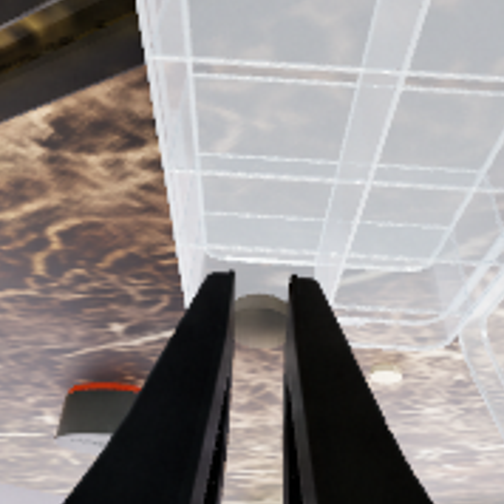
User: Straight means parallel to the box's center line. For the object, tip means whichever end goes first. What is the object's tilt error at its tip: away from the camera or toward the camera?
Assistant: The tip is off by 12.4° away from the camera.
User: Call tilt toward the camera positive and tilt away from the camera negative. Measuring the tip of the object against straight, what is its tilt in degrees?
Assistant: -12.4°
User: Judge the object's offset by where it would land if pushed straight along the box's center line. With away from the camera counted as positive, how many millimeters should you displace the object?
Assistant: -16.6 mm
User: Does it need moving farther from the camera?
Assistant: No.
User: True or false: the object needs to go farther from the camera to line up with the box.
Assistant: False
